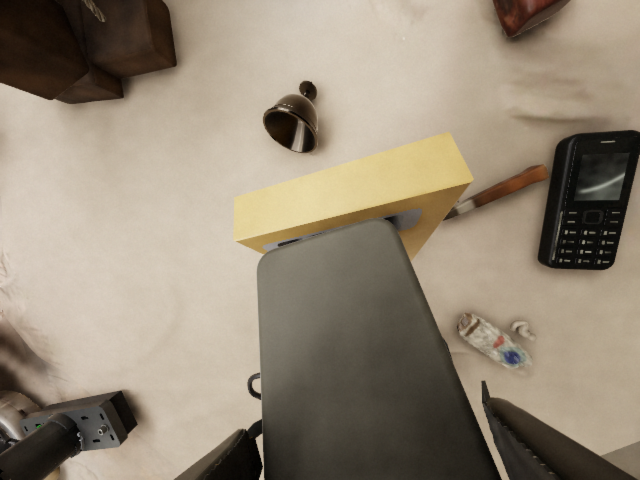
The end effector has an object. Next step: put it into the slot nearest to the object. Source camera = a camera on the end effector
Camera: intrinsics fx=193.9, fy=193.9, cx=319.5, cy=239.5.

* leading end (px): [321, 238]
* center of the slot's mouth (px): [338, 236]
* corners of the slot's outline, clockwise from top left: [274, 244], [405, 213], [400, 229], [290, 253]
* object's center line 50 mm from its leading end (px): [354, 393]
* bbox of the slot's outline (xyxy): [274, 213, 405, 253]
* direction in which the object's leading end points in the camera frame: [-0.18, -0.88, 0.44]
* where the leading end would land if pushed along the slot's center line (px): [319, 224]
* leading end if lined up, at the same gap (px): [341, 248]

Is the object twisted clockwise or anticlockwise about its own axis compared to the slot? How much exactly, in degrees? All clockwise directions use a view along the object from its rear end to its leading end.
anticlockwise, 1°

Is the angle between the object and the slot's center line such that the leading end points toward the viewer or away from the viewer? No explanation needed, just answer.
away

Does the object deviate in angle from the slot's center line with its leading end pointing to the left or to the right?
left

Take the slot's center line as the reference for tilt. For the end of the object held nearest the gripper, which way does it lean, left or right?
right

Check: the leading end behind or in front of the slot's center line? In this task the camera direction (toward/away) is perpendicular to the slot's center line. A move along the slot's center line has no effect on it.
in front

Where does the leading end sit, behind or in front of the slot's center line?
in front

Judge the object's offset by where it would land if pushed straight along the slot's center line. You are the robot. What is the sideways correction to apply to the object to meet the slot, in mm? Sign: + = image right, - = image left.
+8 mm

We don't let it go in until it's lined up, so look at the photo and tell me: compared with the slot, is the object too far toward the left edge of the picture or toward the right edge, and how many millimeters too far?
Toward the left edge, 8 mm
